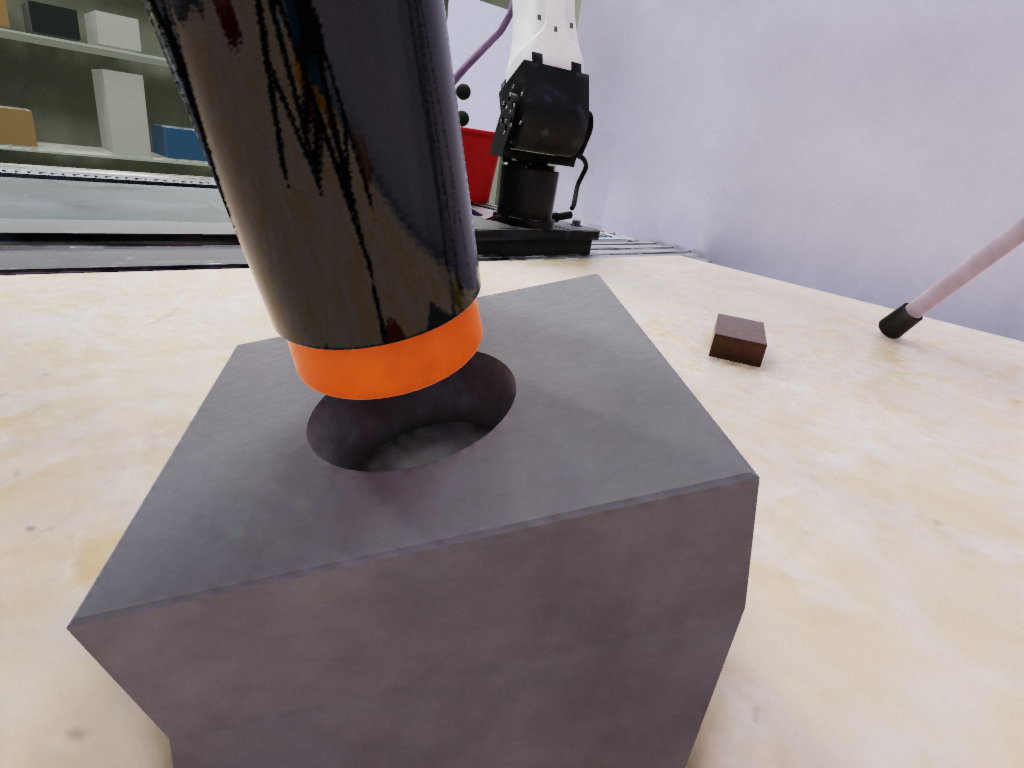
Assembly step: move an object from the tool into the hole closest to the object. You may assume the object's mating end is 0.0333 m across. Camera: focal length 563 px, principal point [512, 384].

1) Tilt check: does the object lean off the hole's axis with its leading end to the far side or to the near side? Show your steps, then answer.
If it were straight, the object would be seen about 64° from end-on
It's seen about 61° from end-on
Its tail end leans 64 - 61 = 3° to the near side, so its leading end points to the far side
Final answer: far side
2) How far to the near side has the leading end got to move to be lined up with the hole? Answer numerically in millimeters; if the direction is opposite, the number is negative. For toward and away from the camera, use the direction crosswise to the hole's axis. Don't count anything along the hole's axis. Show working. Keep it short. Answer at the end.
Leading end at [392, 348], hole at [412, 400]
Gap along the axis ≈ 10.0 mm
Pushed straight in, it lands at [407, 397]
Its miss has a component of 4.7 px to the far side
Scale that way ≈ 2.88 px/mm
Offset = 4.7 / 2.88 = 1.6 mm
Final answer: 1.6
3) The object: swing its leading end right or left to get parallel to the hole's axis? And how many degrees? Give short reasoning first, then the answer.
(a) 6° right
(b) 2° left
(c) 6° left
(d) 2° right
Leading end at [392, 348]
30 mm back along its center line: [345, 165]
If it were straight, that would be at [337, 165]
The difference has a component of 7.7 px right
At about 7.22 px/mm, that's 7.7 / 7.22 = 1.1 mm
Its tail end leans asin(1.1 / 30) = 2° that way, so its leading end points left
Final answer: d
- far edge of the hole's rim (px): [398, 355]
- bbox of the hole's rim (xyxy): [307, 348, 515, 471]
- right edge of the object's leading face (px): [480, 327]
